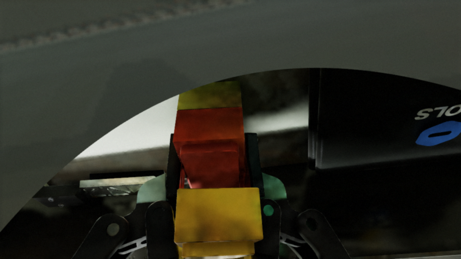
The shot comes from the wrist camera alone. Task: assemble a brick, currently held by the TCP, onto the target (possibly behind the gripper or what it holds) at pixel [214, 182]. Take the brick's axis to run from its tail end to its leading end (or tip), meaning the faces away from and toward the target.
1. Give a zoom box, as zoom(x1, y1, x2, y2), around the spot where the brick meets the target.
zoom(100, 59, 300, 259)
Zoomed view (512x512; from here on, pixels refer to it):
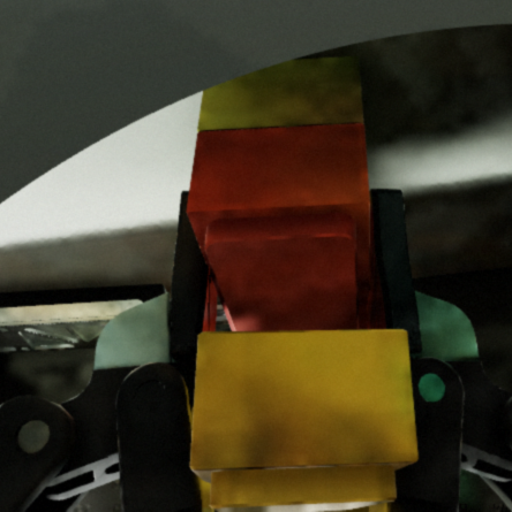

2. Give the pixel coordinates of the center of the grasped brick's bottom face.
(293, 373)

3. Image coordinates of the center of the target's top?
(294, 315)

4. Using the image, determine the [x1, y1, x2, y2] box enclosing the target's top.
[198, 233, 361, 373]

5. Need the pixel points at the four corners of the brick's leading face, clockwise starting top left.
(197, 331), (408, 328), (353, 399), (218, 402)

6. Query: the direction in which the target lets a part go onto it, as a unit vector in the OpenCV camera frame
[-0.03, -0.78, 0.62]

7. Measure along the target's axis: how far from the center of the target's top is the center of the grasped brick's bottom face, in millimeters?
12 mm

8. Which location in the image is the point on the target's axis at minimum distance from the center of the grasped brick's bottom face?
(293, 372)

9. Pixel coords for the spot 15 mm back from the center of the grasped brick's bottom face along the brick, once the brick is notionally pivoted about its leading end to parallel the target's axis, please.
(293, 453)

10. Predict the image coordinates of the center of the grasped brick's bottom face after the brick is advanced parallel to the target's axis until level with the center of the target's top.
(294, 316)

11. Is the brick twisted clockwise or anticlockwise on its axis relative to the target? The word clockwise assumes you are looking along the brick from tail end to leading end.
clockwise

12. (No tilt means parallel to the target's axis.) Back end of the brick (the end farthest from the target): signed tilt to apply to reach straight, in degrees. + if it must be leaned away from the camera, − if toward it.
-10°

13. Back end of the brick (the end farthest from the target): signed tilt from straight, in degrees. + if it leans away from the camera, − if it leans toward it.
10°

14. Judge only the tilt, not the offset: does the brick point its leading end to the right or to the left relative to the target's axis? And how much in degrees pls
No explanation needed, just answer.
1 deg left

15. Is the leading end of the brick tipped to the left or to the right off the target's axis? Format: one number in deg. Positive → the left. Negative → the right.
1

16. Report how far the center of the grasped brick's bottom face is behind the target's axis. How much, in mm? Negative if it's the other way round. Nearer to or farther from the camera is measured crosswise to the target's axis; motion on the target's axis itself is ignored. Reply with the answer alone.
0

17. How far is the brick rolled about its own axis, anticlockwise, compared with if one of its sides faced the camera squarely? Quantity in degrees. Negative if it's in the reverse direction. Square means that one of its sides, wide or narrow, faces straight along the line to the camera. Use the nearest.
-3

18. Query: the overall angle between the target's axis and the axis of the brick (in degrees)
10
